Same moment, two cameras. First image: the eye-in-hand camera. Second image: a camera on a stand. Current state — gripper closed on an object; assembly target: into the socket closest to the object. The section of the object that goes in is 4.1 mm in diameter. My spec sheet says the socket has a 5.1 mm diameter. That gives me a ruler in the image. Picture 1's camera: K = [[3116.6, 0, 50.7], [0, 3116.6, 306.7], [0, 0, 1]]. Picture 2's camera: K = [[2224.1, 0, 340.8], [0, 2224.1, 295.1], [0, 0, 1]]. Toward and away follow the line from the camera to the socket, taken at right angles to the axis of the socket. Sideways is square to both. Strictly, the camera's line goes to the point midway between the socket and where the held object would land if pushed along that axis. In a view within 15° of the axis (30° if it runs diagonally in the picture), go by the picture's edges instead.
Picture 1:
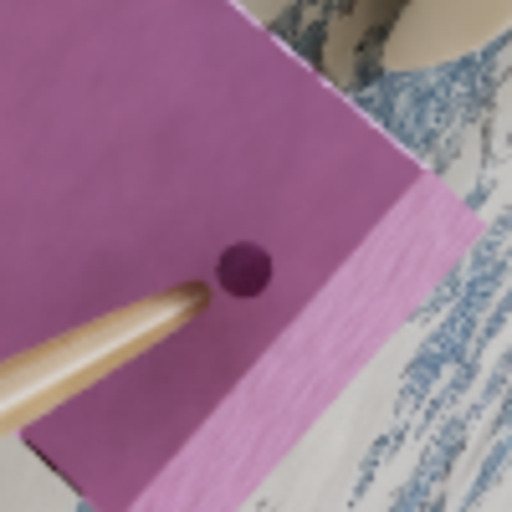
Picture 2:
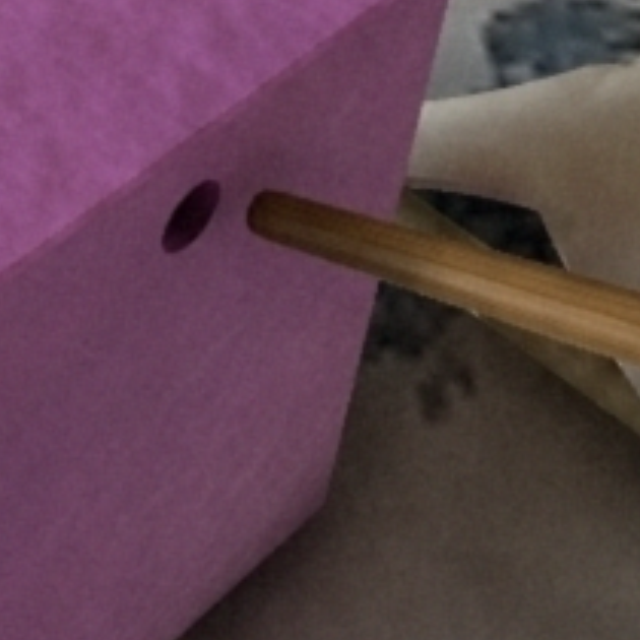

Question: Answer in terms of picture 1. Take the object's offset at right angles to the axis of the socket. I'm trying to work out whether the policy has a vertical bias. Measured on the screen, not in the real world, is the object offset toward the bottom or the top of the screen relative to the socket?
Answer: Bottom
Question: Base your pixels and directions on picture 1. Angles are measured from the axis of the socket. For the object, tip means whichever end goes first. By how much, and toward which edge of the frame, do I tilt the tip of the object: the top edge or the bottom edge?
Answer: 15° toward the bottom edge
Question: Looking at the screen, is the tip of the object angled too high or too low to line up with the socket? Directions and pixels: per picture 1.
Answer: Too high
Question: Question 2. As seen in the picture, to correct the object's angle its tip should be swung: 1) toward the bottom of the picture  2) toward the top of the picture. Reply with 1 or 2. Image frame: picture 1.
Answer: 1
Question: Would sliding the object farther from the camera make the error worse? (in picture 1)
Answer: Yes
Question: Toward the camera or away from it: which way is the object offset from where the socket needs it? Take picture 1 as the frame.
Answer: Away
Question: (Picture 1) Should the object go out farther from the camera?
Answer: No
